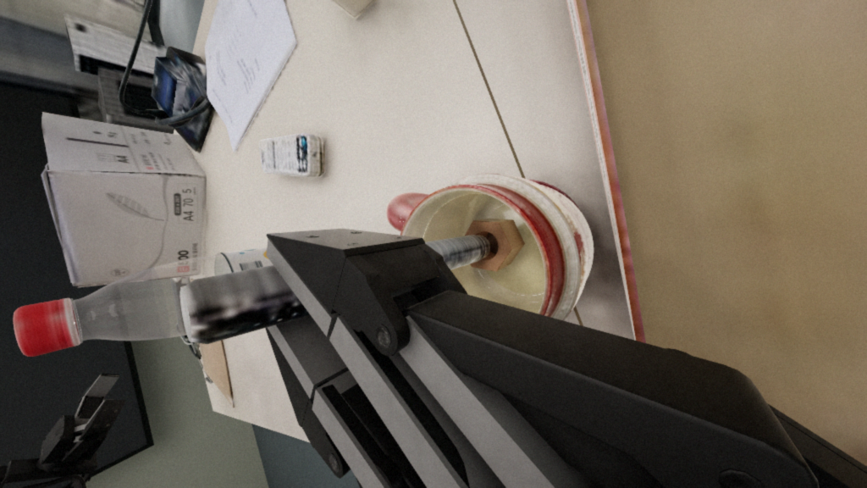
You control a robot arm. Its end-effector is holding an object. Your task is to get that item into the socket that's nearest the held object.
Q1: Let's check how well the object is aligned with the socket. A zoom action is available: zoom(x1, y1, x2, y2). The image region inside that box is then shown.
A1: zoom(430, 180, 530, 280)
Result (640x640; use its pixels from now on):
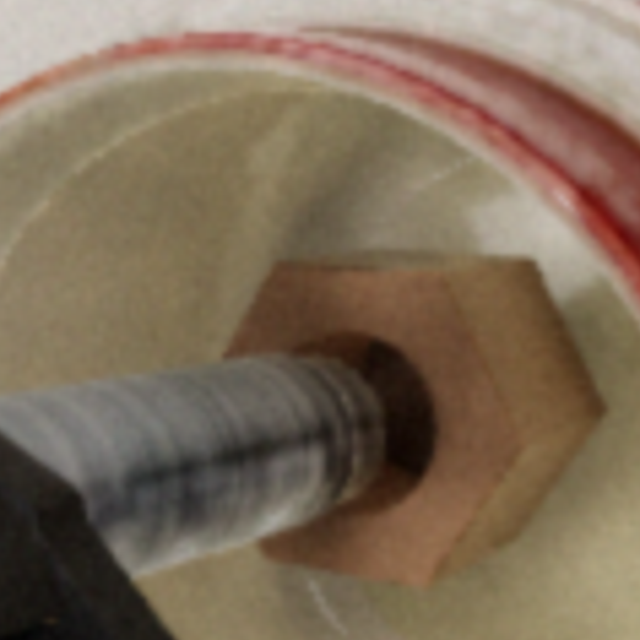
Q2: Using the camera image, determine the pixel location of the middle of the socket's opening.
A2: (347,424)
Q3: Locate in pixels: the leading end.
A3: (324,429)
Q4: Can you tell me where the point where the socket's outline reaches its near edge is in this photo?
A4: (432,397)
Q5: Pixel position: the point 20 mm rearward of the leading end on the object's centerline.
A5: (220,453)
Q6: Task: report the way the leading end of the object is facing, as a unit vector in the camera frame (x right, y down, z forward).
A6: [0.64, -0.11, 0.76]
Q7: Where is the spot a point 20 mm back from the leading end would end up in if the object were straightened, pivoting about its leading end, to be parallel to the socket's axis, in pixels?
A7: (230,458)
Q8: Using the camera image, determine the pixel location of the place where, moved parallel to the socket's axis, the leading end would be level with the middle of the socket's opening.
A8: (328,427)
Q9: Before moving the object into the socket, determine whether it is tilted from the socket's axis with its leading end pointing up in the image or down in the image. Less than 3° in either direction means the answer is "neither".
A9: neither
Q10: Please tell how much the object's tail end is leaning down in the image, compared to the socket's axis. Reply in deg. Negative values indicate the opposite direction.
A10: -2
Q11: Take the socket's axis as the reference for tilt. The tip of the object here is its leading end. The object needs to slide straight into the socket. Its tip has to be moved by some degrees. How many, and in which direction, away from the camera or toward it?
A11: 2 degrees, away from the camera.
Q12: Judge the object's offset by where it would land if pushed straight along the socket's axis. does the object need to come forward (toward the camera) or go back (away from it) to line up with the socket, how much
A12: forward, 2.2 mm
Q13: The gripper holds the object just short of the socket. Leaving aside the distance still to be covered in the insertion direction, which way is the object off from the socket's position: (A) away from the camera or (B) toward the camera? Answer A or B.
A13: A
